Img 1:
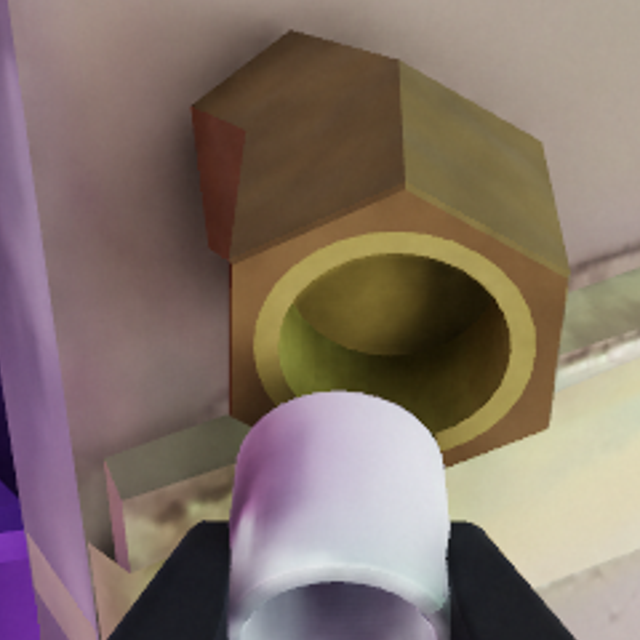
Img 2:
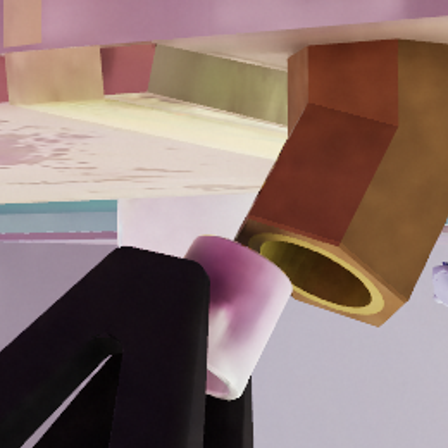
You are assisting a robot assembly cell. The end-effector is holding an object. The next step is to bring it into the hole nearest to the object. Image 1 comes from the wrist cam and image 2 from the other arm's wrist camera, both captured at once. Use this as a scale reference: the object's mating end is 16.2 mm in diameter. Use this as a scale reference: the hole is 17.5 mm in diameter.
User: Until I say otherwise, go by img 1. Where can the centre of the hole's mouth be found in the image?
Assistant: (394, 349)
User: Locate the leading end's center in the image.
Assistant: (339, 469)
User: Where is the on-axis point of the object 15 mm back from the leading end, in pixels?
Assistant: (338, 624)
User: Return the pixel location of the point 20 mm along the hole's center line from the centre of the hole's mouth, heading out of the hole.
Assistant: (401, 543)
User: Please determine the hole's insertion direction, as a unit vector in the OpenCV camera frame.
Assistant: [0.03, -0.48, 0.88]
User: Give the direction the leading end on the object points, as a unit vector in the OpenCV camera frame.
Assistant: [0.03, -0.49, 0.87]
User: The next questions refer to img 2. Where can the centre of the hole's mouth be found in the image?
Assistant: (315, 274)
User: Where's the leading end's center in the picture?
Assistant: (243, 264)
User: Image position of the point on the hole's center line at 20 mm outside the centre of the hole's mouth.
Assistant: (253, 396)
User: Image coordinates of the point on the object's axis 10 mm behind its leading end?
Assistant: (211, 323)
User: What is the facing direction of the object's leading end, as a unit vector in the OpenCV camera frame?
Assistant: [0.46, -0.81, 0.37]
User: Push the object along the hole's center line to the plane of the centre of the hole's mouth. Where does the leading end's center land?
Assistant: (253, 244)
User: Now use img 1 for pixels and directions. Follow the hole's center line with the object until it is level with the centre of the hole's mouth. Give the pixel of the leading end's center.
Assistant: (339, 440)
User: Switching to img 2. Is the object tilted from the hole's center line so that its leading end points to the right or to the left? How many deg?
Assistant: right, 1°
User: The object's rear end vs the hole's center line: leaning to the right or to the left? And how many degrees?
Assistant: left, 1°
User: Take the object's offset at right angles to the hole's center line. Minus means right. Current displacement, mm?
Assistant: 9.8 mm
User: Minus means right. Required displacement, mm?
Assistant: -9.8 mm
